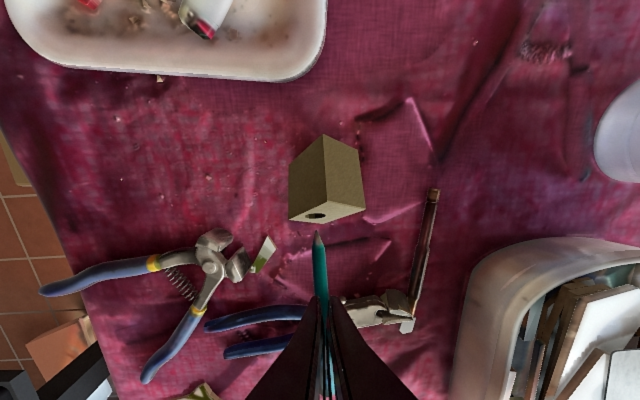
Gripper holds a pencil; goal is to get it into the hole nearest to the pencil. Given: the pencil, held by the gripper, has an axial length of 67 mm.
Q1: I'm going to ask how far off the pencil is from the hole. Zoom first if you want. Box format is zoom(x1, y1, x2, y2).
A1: zoom(250, 170, 380, 300)
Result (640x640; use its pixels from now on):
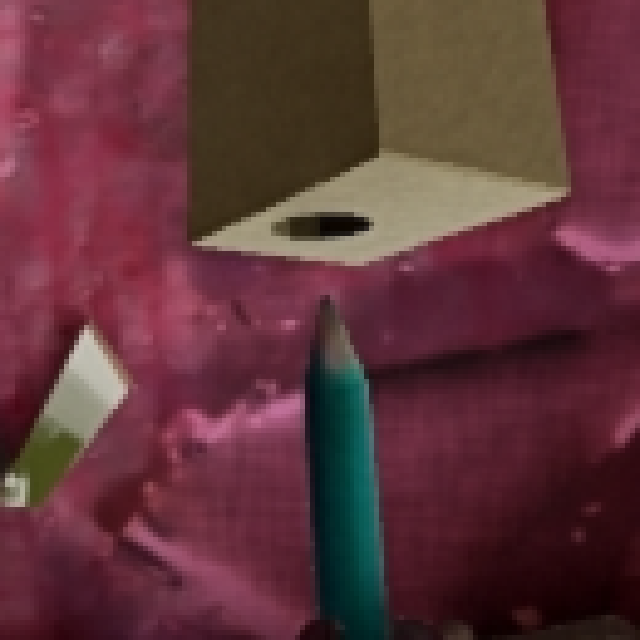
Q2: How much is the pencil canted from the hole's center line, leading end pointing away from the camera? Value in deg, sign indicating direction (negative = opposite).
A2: -3
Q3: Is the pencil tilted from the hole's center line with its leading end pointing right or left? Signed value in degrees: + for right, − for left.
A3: -1
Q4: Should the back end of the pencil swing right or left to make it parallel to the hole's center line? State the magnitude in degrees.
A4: 1° left
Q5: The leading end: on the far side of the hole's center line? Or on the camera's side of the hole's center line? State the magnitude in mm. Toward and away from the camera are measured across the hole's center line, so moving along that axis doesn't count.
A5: 7.5 mm to the camera's side
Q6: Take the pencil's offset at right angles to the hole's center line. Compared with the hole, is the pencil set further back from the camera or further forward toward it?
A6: Further forward
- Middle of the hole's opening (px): (321, 227)
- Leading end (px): (326, 296)
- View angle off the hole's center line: 75°
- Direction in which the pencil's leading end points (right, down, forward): [-0.07, -0.95, 0.29]
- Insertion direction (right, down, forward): [-0.05, -0.94, 0.34]
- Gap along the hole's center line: 9.6 mm
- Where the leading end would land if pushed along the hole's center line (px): (322, 209)
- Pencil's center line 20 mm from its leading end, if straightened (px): (335, 498)
